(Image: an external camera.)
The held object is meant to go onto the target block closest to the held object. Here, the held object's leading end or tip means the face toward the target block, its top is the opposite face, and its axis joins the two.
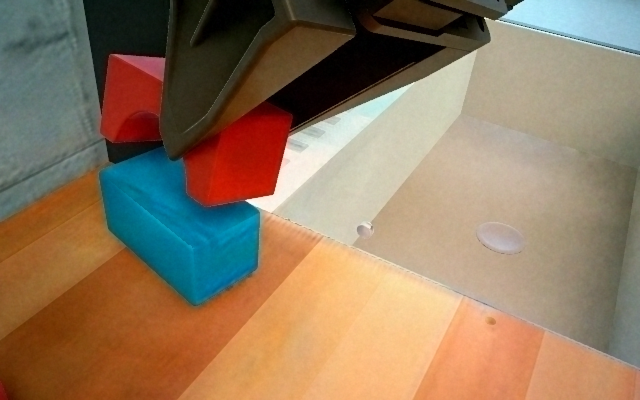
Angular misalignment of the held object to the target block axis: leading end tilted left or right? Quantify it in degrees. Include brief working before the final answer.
Leading end at [184, 164]
10 mm back along its center line: [189, 137]
If it were straight, that would be at [182, 139]
The difference has a component of 7.0 px right
At about 3.05 px/mm, that's 7.0 / 3.05 = 2.3 mm
Its top leans asin(2.3 / 10) = 13° that way, so its leading end points left
Final answer: 13° left
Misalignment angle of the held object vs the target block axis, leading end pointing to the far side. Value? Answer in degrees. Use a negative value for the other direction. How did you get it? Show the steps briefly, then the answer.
If it were straight, the held object would be seen about 57° from end-on
It's seen about 69° from end-on
Its top leans 69 - 57 = 12° to the far side, so its leading end points to the near side
Final answer: -12
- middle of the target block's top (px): [177, 188]
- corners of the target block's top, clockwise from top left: [95, 169], [165, 142], [262, 209], [191, 247]
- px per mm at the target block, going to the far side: 1.6
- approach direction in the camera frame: [-0.09, 0.80, 0.59]
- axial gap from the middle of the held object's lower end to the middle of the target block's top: 9.7 mm
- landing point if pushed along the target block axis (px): [185, 187]
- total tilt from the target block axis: 17°
